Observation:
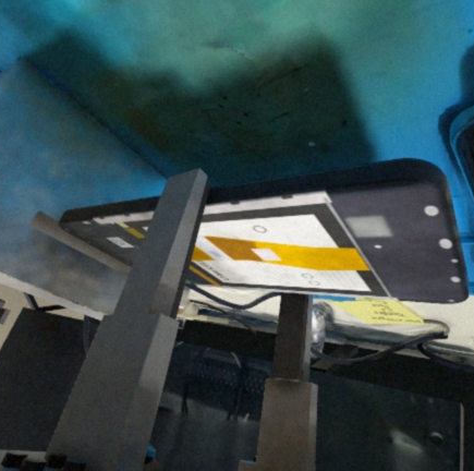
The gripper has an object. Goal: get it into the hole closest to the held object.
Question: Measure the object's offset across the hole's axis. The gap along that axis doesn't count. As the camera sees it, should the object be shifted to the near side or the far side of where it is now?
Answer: the near side
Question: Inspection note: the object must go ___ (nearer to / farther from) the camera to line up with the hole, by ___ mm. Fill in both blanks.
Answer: Nearer to, 4.5 mm
